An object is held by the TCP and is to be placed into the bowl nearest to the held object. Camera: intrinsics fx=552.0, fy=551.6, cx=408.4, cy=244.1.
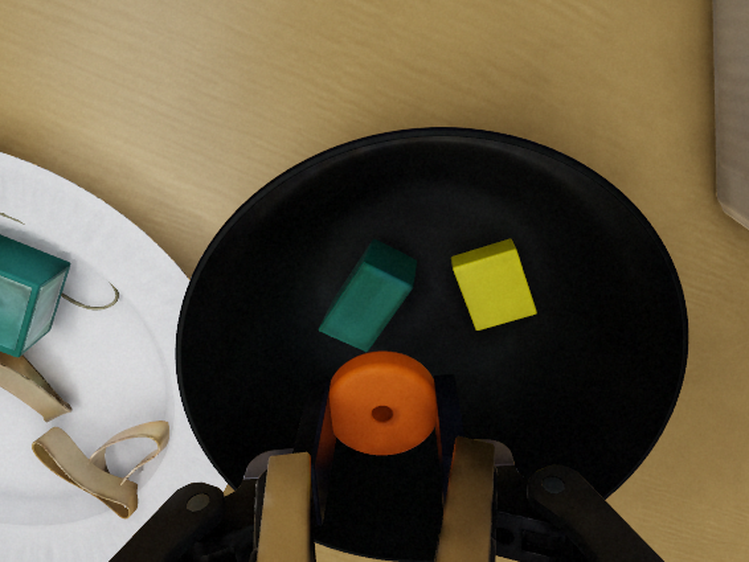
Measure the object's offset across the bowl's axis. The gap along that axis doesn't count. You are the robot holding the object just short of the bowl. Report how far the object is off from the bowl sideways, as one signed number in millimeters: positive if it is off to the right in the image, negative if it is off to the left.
-17.6 mm
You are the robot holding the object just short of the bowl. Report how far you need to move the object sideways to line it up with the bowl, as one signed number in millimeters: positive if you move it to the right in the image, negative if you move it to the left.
+17.6 mm
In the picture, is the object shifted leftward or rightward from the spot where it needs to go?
It's shifted leftward.
